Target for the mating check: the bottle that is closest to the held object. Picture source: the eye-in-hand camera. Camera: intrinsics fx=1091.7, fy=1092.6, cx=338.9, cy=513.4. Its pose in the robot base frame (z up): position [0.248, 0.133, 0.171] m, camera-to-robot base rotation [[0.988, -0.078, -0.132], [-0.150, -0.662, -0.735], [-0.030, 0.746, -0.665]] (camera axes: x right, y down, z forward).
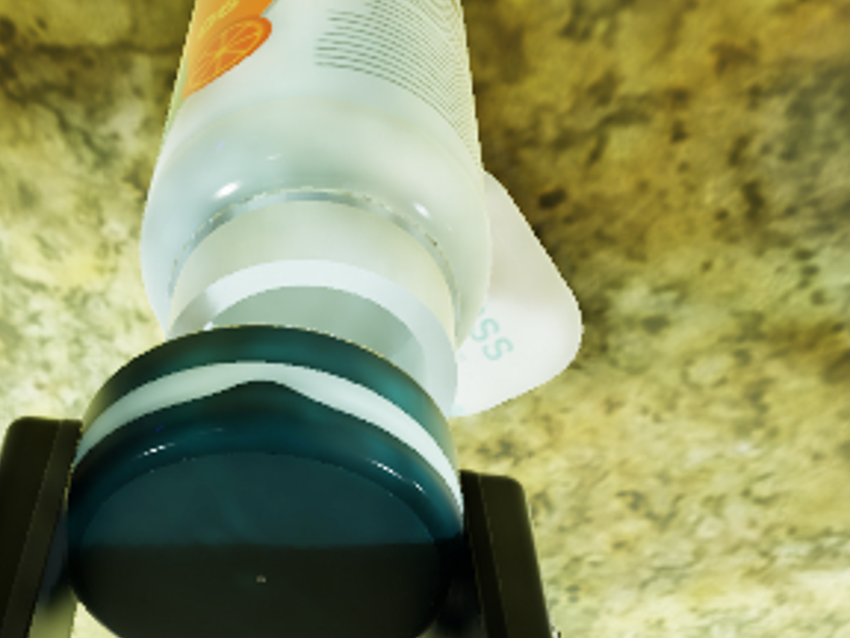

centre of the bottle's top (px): [309, 384]
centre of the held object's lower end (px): [268, 471]
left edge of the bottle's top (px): [159, 371]
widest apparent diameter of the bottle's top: 296 px
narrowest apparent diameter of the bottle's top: 223 px
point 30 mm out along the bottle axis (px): [296, 565]
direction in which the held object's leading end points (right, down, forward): [0.01, -0.75, 0.66]
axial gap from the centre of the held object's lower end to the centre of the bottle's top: 25 mm
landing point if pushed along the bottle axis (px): [283, 324]
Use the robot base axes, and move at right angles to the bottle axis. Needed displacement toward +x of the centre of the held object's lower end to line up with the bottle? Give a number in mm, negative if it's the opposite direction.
1
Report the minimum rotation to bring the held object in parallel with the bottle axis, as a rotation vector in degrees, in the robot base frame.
[0, -1, 0]
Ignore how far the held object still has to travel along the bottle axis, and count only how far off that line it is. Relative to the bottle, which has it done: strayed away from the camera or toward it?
toward
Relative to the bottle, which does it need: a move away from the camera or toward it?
away
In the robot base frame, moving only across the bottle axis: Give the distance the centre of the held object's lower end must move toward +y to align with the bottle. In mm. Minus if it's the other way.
-10
